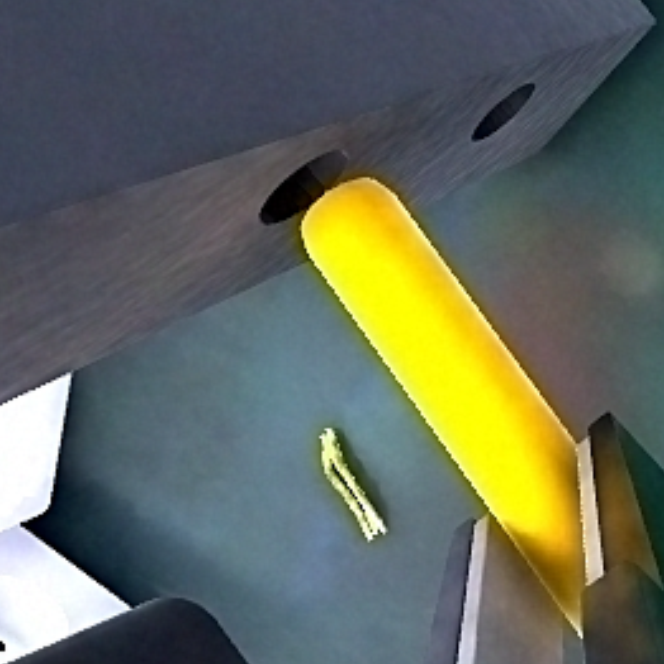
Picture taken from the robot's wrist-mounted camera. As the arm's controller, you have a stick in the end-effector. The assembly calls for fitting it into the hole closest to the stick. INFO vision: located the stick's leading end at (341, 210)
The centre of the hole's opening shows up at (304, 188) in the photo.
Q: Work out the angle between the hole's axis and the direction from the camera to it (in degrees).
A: 73°
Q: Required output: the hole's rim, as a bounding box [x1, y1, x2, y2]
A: [259, 149, 348, 224]
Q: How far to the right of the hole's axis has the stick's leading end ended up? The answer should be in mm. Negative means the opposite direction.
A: 2.3
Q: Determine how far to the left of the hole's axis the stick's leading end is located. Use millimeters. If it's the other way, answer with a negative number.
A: -2.3
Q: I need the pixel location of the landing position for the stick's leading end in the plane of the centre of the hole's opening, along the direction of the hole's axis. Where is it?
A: (315, 179)
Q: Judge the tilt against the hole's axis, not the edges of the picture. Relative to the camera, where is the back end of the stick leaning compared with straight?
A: Toward the camera
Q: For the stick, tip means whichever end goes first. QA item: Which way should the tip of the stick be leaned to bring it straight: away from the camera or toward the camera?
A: The tip should be leaned 11° toward the camera.
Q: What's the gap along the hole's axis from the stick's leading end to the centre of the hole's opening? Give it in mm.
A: 6.4 mm
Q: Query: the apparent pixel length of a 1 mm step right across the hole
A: 6.1
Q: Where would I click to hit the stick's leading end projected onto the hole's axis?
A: (330, 218)
